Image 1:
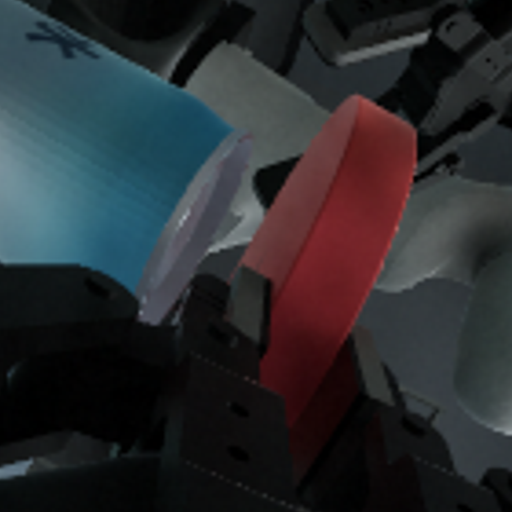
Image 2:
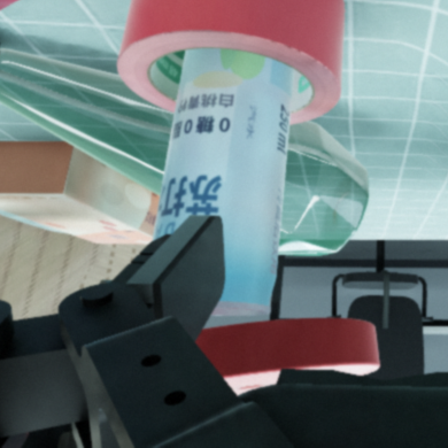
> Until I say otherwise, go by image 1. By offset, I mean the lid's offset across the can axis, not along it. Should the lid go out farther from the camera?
No

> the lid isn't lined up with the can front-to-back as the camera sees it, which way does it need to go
forward, toward the camera

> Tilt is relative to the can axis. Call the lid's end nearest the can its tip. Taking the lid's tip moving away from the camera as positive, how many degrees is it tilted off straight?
-10.3°

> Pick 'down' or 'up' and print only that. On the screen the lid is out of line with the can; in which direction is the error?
down
